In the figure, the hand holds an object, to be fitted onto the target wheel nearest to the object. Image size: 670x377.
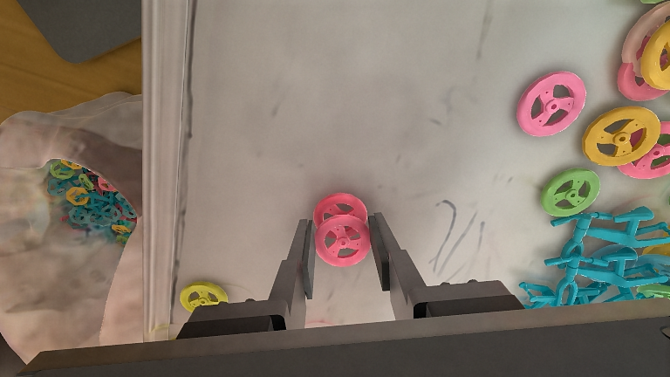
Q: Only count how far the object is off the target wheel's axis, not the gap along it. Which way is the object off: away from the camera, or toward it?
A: away
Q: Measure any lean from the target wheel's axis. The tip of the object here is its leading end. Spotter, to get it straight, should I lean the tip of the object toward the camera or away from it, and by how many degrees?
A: Toward the camera, 9°
